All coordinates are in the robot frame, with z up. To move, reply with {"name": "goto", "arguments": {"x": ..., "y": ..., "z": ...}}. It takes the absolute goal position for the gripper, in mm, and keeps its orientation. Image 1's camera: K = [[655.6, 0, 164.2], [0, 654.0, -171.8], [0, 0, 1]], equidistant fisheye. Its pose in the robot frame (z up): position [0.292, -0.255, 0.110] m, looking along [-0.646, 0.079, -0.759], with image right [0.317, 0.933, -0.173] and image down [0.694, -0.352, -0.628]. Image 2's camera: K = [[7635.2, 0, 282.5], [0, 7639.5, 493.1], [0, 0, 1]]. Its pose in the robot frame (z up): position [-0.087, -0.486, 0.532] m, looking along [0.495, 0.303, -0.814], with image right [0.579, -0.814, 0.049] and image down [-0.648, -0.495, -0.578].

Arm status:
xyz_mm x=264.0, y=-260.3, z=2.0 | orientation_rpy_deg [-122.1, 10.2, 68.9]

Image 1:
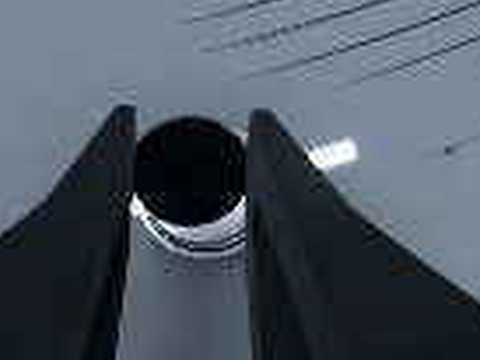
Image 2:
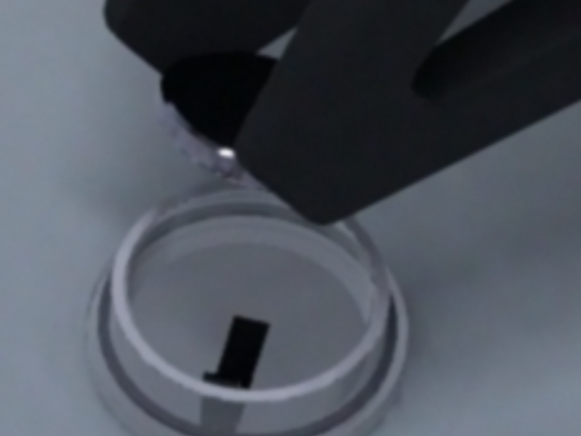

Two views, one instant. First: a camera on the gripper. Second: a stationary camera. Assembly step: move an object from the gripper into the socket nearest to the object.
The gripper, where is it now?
x=264.0, y=-260.3, z=2.0
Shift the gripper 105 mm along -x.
{"name": "goto", "arguments": {"x": 159.0, "y": -260.3, "z": 2.0}}
